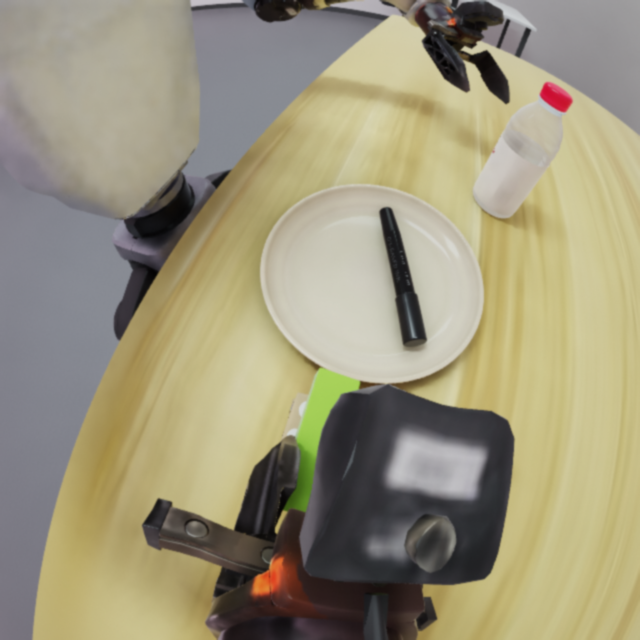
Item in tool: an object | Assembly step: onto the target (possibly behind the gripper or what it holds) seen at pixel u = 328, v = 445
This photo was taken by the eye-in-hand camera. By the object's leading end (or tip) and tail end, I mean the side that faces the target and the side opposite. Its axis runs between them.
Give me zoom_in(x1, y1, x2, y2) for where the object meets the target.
zoom_in(180, 330, 380, 530)
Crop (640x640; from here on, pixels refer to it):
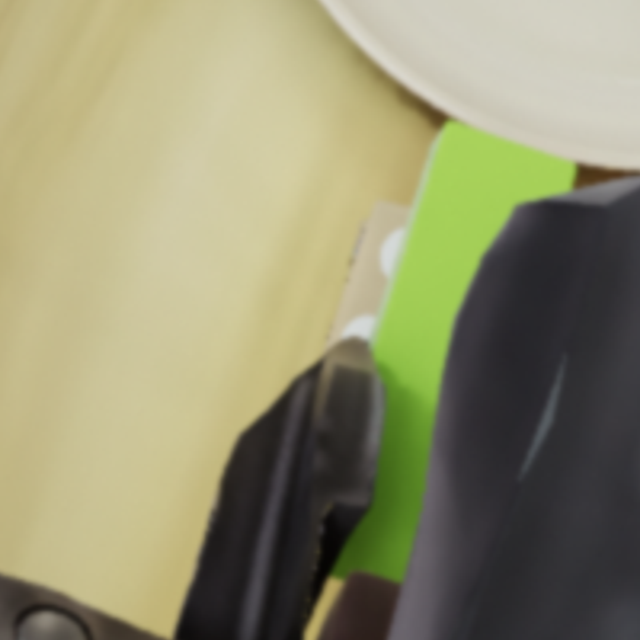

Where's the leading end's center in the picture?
[433, 365]

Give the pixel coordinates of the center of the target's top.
[475, 370]

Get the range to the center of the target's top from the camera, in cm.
18.7 cm

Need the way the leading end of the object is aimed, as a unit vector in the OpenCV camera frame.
[-0.20, 0.44, 0.88]

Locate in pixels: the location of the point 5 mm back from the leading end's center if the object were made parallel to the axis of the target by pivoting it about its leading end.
[434, 365]

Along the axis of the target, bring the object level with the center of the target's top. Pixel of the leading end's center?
[430, 365]

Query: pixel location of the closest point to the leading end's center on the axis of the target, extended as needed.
[484, 370]

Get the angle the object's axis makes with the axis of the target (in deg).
10.1
